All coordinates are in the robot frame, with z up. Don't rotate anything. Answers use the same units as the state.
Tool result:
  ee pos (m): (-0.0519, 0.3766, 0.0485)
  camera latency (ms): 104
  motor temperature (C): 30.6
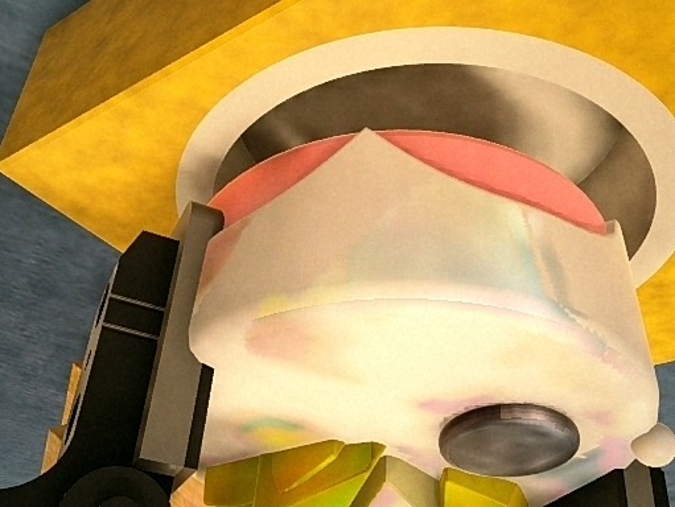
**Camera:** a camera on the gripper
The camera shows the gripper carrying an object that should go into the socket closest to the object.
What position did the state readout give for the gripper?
(-0.0519, 0.3766, 0.0485)

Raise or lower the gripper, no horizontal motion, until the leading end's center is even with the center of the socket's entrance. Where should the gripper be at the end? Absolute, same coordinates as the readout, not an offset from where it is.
(-0.0519, 0.3766, 0.0401)
